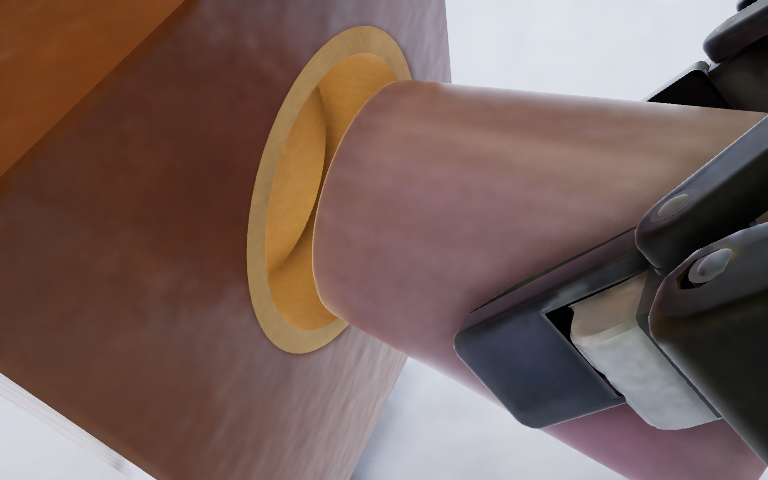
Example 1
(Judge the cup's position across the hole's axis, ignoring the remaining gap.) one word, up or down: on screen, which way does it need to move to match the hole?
down
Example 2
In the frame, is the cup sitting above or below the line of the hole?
Above
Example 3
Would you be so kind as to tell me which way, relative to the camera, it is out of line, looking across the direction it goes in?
Away from the camera
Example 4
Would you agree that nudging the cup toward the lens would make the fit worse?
No
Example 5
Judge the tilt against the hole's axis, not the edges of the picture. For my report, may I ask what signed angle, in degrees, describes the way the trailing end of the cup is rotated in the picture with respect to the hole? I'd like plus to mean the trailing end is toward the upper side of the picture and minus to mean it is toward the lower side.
-2°
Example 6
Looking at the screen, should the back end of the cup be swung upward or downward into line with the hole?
upward
